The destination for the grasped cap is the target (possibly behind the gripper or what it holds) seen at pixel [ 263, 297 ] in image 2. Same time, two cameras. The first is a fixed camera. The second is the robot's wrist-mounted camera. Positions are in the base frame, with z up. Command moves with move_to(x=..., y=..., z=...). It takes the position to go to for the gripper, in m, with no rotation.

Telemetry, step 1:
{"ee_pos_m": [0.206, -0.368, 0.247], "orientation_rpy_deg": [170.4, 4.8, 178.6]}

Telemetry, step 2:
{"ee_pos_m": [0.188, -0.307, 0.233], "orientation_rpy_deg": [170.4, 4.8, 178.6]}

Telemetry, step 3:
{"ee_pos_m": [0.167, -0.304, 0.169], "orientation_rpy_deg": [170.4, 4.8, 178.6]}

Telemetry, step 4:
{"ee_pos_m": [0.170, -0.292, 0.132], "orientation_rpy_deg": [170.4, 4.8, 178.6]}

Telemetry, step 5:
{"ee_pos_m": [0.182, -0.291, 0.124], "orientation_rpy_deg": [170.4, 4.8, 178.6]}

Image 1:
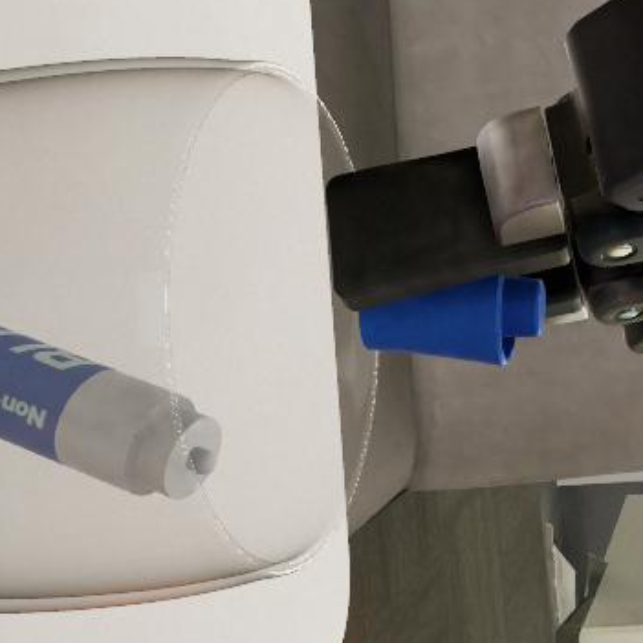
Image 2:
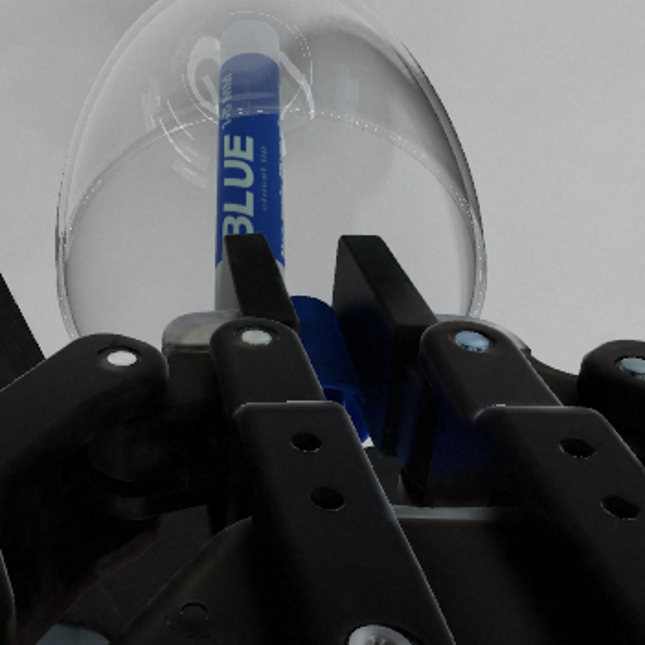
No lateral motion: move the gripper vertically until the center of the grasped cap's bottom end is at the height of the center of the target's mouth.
move_to(x=0.182, y=-0.291, z=0.113)
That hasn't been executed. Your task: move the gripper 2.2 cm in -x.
move_to(x=0.160, y=-0.291, z=0.124)
